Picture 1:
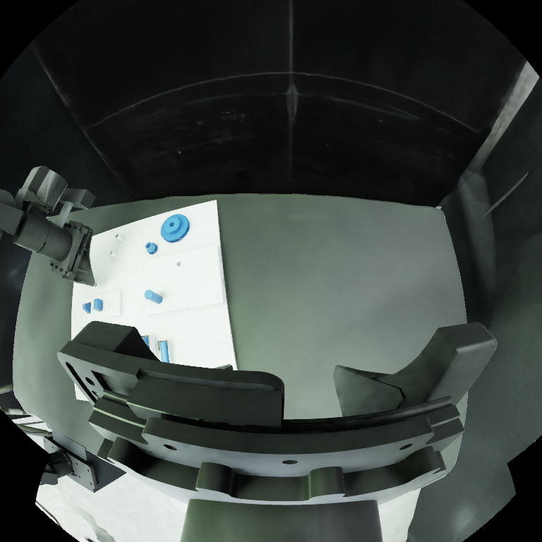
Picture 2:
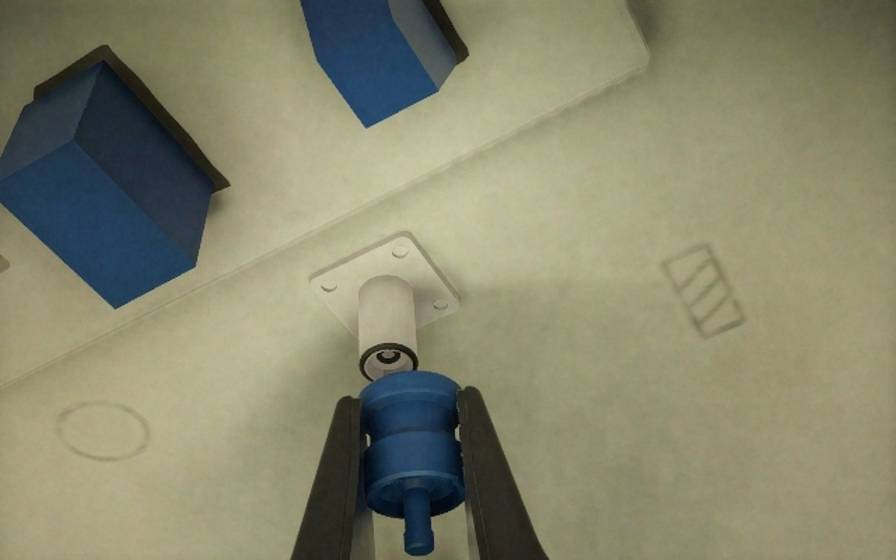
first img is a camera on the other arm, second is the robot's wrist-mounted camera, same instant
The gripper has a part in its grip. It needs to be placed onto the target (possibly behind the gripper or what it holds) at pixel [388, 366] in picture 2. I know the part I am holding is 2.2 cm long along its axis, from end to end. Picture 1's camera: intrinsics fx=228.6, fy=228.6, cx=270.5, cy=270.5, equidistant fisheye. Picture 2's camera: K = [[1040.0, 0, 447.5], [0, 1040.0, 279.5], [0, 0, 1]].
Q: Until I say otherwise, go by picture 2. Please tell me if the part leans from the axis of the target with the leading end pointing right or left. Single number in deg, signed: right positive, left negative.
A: 0

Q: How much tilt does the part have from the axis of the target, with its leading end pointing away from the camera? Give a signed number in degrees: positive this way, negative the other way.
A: -11

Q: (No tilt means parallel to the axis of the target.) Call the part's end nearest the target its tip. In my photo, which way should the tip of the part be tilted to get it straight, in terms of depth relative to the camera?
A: Away from the camera
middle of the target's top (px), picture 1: (95, 284)
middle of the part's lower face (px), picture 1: (92, 283)
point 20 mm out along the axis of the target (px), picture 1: (89, 281)
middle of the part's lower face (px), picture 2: (410, 397)
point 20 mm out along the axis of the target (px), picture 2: (393, 479)
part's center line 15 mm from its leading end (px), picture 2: (416, 497)
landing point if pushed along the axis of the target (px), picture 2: (408, 363)
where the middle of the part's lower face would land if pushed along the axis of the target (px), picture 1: (94, 284)
